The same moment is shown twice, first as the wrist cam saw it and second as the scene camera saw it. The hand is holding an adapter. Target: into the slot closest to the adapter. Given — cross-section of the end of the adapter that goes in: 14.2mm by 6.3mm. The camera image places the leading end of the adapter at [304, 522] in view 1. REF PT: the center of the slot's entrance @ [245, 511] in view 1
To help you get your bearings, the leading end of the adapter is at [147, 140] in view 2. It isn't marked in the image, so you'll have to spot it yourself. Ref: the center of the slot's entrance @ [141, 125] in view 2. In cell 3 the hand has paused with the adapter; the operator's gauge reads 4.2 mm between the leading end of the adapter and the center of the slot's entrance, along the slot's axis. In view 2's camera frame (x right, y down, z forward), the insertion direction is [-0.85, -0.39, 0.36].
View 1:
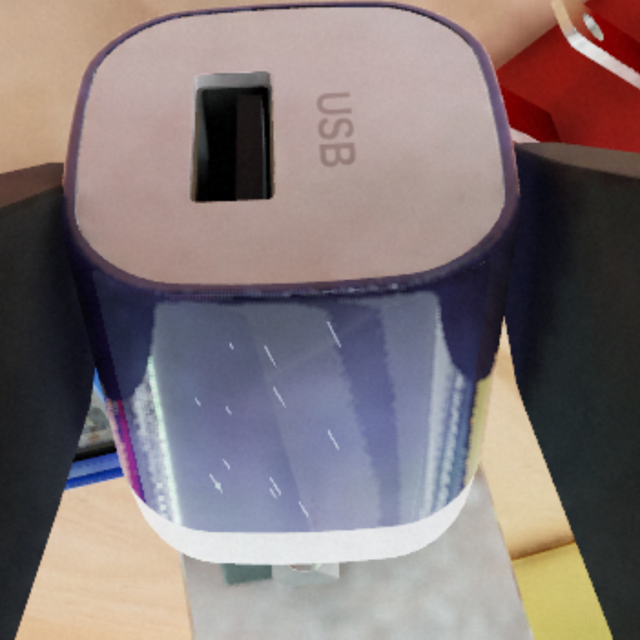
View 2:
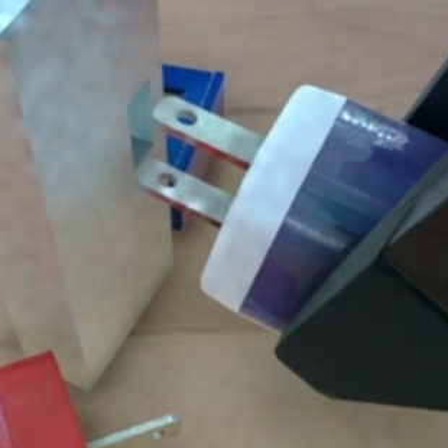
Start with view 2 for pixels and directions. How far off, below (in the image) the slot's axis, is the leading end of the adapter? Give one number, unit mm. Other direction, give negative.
1.8
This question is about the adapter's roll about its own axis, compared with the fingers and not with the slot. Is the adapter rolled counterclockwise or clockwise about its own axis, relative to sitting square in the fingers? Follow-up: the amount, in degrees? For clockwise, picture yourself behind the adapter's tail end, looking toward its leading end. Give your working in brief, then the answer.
Across its leading end, its midline runs from [138, 173] to [157, 103]
Square in the fingers, that would run from [138, 173] to [157, 104]
So it's rolled about 0°
Answer: 0°
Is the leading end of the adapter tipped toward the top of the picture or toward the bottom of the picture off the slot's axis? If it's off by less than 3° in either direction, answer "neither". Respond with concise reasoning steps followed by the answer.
Leading end at [147, 140]
30 mm back along its center line: [332, 227]
If it were straight, that would be at [338, 209]
The difference has a component of 20.6 px toward the bottom of the picture
At about 7.27 px/mm, that's 20.6 / 7.27 = 2.8 mm
Its tail end leans asin(2.8 / 30) = 5° that way, so its leading end points toward the top of the picture
Answer: Up
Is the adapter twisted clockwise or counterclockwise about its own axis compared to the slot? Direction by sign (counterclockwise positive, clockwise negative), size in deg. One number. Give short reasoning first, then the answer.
Across its leading end, its midline runs from [138, 173] to [157, 103]
Matched to the slot, that would run from [142, 168] to [153, 109]
So it's rolled about 10° clockwise
Answer: -10
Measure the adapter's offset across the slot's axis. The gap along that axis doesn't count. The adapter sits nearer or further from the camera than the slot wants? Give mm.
Nearer, 6.1 mm.
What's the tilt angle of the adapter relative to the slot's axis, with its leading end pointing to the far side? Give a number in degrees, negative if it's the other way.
-11
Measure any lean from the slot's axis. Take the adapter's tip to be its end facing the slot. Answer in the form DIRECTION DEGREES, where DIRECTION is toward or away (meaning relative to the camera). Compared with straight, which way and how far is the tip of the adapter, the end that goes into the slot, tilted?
toward 11
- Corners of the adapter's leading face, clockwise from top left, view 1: [272, 463], [331, 461], [338, 585], [274, 587]
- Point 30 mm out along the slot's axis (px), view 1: [252, 384]
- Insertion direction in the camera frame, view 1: [-0.02, 0.49, 0.87]
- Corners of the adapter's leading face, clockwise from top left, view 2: [166, 92], [146, 162], [130, 185], [148, 115]
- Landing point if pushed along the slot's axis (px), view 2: [123, 131]
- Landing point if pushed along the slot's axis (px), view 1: [301, 536]
